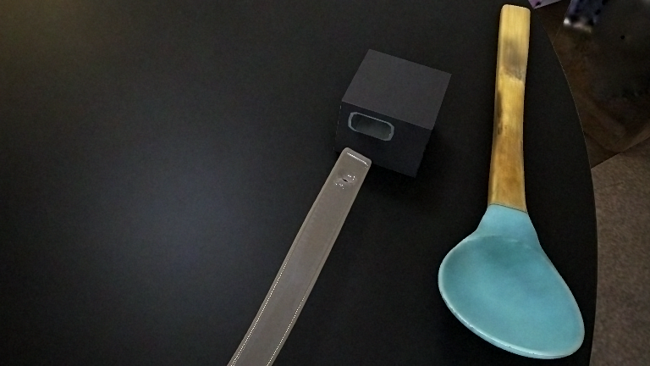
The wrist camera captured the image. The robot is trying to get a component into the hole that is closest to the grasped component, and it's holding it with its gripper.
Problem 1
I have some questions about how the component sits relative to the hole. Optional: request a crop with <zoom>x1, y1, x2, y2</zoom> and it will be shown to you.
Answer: <zoom>300, 90, 450, 240</zoom>
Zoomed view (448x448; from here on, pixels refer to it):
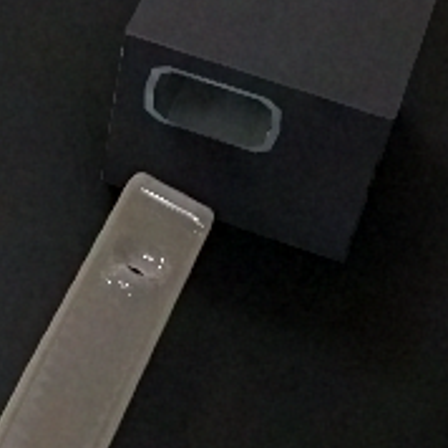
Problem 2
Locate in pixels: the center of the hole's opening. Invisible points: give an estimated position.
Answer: (211, 109)
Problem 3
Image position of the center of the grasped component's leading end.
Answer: (173, 197)
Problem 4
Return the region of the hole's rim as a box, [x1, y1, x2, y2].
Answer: [153, 72, 271, 146]
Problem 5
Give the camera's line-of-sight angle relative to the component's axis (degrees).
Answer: 41 degrees
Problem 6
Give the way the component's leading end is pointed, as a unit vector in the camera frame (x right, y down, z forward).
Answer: [0.35, -0.62, 0.70]
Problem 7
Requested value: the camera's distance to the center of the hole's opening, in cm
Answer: 28.3 cm
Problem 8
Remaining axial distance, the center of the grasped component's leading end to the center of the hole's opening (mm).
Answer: 17.2 mm
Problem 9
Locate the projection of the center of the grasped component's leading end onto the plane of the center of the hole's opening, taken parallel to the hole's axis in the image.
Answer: (202, 132)
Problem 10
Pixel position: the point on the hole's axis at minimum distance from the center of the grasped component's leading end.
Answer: (181, 175)
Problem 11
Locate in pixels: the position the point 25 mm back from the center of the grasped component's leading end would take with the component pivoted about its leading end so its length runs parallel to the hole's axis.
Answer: (125, 302)
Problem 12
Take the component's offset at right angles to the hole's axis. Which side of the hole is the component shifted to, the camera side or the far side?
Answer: The far side, 5.7 mm.
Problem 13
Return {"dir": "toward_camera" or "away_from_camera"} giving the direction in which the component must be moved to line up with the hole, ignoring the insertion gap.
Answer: {"dir": "toward_camera"}
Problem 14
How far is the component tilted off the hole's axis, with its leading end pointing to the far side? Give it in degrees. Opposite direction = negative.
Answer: 6
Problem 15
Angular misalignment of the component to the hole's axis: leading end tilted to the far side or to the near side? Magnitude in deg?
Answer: Far side, 6 degrees
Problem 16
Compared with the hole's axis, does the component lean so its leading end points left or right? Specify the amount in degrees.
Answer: Right, 2 degrees
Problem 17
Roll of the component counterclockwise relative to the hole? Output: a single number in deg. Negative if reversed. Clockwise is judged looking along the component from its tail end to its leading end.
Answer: -12
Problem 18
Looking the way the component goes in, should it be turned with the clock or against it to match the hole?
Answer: Against it
